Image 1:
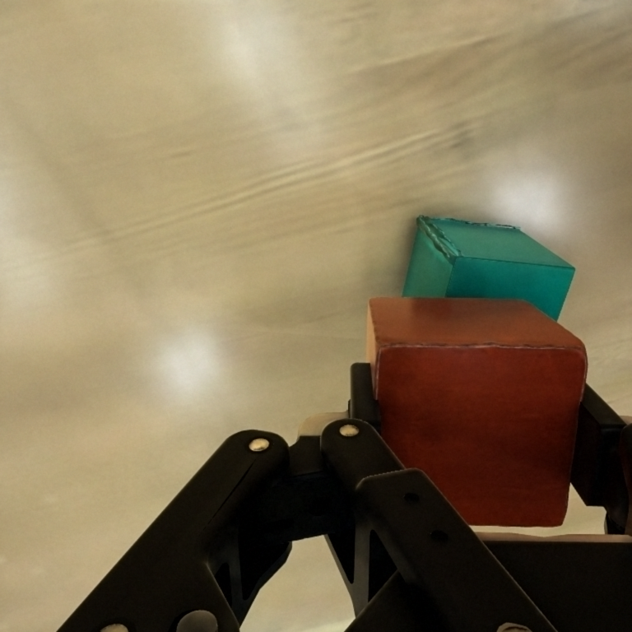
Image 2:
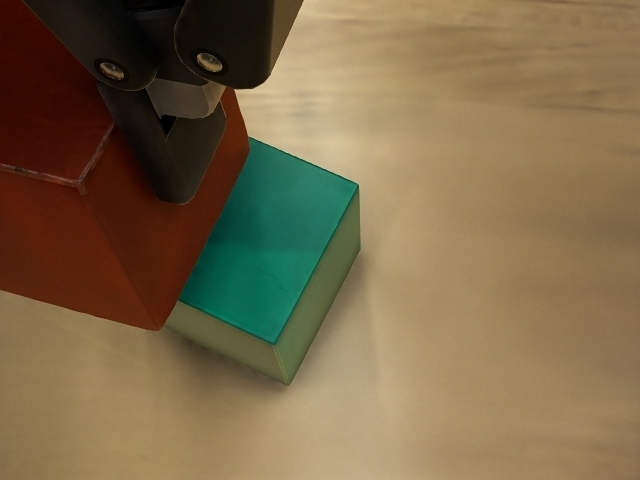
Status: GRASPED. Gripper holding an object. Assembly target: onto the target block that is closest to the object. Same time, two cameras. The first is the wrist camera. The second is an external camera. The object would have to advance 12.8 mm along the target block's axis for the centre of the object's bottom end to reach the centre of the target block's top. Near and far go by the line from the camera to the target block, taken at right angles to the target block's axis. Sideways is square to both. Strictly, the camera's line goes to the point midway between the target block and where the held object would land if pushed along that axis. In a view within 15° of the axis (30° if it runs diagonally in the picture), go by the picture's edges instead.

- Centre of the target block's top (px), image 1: (497, 320)
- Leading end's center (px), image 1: (440, 369)
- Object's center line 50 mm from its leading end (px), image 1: (476, 441)
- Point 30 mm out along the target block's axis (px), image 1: (538, 363)
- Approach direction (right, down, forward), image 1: [-0.11, -0.43, 0.90]
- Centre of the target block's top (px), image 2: (232, 222)
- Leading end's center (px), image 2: (108, 213)
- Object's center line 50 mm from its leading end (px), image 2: (24, 55)
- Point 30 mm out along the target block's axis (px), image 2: (214, 168)
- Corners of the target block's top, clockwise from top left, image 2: (193, 109), (361, 183), (275, 347), (100, 263)
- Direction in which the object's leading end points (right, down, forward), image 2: [0.13, 0.55, 0.82]
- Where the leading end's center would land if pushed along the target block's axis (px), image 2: (121, 234)
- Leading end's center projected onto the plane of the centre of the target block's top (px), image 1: (429, 350)
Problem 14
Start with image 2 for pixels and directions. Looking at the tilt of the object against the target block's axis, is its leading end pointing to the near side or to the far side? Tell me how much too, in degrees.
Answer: Near side, 14°
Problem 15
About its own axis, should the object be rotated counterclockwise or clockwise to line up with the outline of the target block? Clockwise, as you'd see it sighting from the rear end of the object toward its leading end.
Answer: Clockwise
